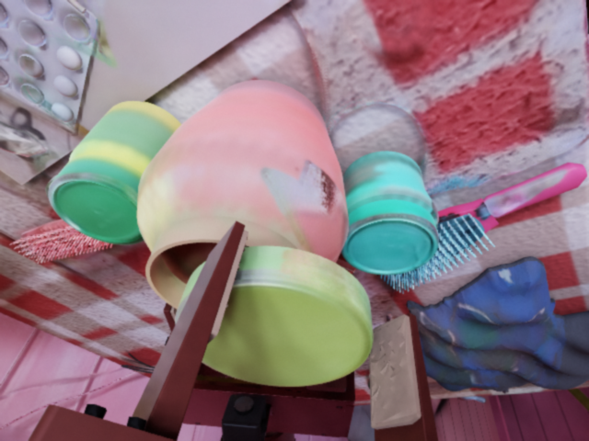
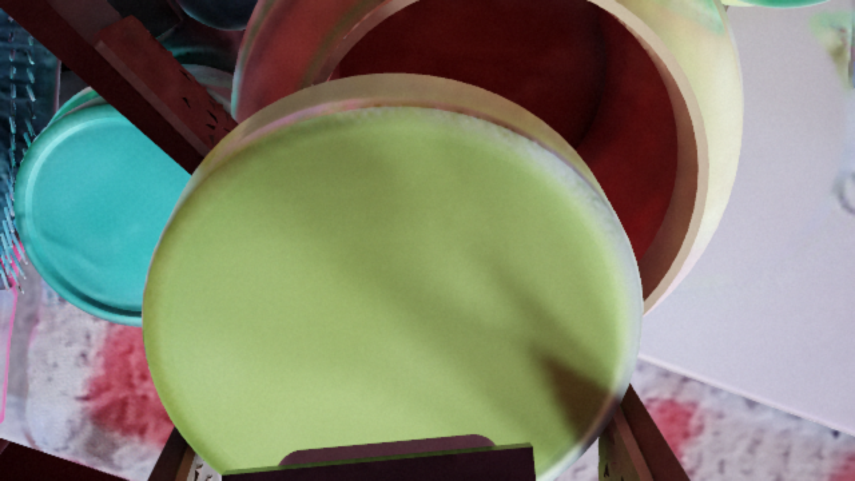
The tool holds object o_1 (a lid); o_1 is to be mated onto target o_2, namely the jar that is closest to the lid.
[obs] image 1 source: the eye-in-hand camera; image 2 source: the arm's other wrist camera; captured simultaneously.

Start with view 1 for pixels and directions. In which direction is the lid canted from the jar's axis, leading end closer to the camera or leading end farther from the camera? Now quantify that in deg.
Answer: farther, 6.5 deg

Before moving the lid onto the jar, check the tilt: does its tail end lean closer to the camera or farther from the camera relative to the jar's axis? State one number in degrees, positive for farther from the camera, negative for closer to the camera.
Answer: -6.5

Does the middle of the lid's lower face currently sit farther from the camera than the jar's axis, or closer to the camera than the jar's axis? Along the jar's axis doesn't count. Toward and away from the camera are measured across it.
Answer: closer
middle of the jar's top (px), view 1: (226, 290)
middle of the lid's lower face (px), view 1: (277, 311)
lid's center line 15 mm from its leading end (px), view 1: (273, 340)
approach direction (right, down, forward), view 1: [0.09, -0.73, 0.68]
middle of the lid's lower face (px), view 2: (394, 298)
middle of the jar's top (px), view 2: (497, 188)
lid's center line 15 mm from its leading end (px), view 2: (395, 342)
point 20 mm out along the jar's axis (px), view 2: (505, 224)
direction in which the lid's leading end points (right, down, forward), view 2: [-0.05, -0.44, 0.90]
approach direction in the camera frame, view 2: [0.01, -0.35, 0.94]
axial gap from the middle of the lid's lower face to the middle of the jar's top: 0.010 m
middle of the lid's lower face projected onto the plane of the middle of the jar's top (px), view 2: (397, 277)
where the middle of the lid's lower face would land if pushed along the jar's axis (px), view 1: (279, 292)
